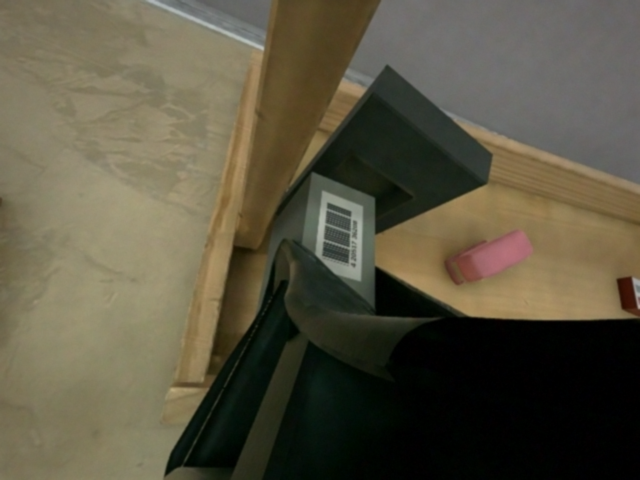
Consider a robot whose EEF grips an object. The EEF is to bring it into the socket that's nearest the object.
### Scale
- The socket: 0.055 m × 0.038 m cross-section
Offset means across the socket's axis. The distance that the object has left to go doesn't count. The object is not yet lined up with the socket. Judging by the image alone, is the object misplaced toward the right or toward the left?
Toward the left
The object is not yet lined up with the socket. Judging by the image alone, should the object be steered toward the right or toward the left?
Toward the right
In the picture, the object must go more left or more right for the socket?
More right
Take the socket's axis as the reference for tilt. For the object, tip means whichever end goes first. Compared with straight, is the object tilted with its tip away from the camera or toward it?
It's tilted with its tip away from the camera.
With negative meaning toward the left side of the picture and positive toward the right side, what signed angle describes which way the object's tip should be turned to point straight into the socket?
+16°
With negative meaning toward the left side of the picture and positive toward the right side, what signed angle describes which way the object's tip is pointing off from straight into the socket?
-16°
